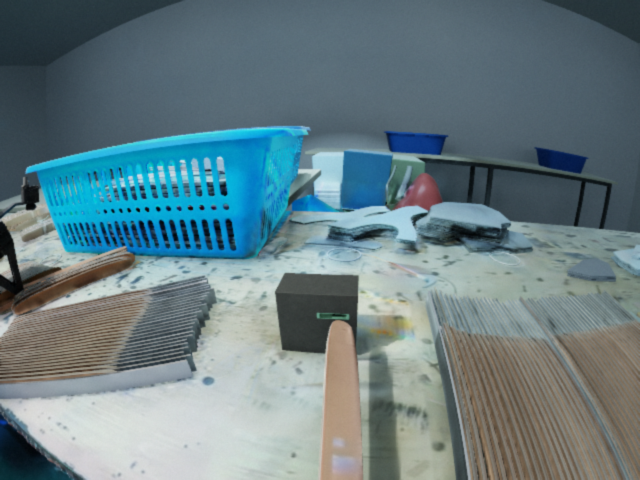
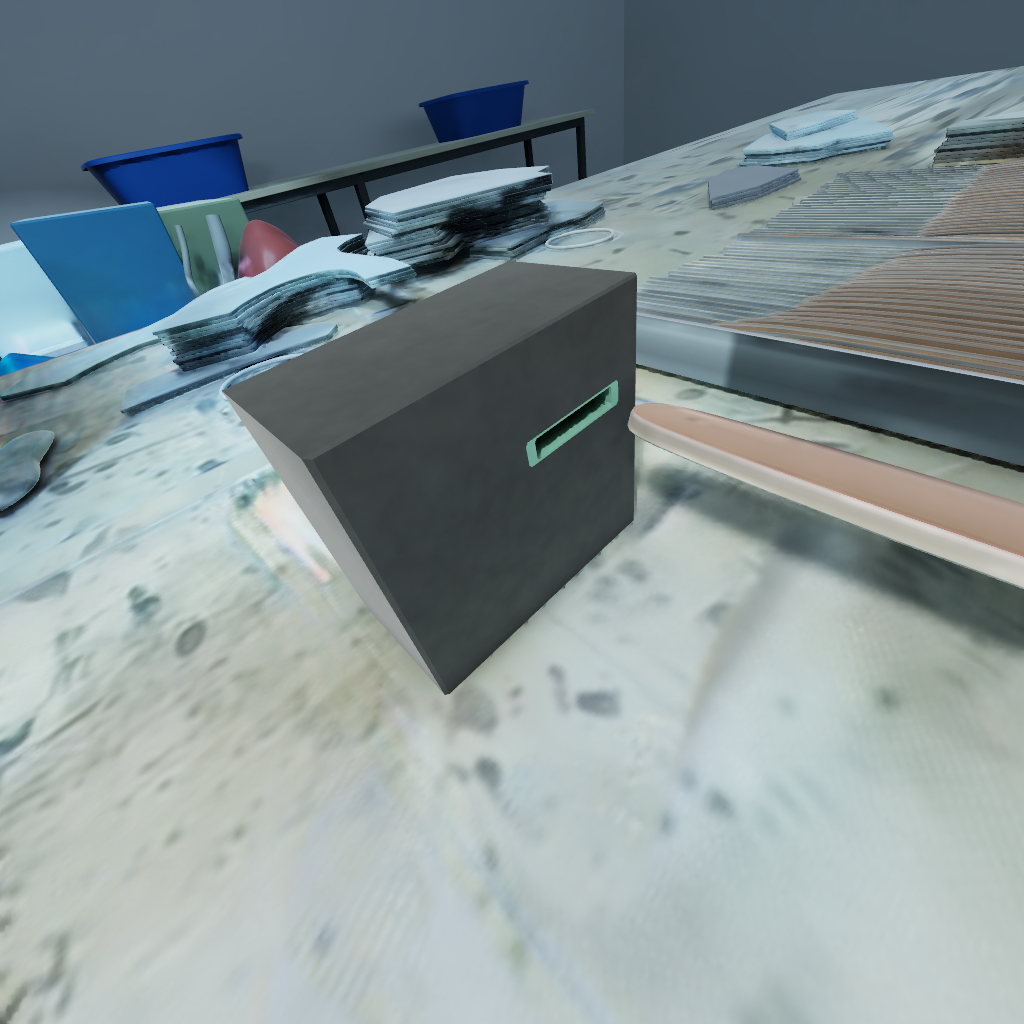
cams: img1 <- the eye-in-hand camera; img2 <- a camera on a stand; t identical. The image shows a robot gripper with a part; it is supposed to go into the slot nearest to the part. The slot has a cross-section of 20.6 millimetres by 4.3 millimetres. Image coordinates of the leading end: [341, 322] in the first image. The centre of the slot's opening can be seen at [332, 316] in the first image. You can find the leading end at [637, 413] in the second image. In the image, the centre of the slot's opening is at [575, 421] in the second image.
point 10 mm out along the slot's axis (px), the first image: [331, 324]
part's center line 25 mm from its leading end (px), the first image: [341, 346]
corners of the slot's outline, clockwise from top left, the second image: [534, 440], [611, 385], [611, 405], [537, 460]
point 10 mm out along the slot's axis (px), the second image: [622, 438]
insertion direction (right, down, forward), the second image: [-0.68, -0.41, 0.61]
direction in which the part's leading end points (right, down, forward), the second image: [-0.75, -0.41, 0.52]
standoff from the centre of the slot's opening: 8 mm
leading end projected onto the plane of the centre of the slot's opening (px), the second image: [600, 401]
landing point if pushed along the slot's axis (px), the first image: [342, 316]
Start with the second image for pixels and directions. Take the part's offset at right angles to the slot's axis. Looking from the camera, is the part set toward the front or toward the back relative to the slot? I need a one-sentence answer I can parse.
It is set toward the back.
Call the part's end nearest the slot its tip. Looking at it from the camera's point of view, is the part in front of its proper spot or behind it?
behind
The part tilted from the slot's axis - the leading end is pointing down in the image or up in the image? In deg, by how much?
0.2° up
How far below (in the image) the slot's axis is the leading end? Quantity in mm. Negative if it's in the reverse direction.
-5
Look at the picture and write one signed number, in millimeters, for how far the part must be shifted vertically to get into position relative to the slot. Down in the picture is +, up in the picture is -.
+5 mm
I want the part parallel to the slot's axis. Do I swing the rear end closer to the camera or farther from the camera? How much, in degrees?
6.5° closer
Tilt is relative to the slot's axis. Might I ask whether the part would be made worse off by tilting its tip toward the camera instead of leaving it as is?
Yes
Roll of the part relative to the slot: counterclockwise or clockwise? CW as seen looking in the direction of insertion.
clockwise
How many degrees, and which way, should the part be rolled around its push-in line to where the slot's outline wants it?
20.7° counterclockwise.
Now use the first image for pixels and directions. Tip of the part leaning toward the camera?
Yes
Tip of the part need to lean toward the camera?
No
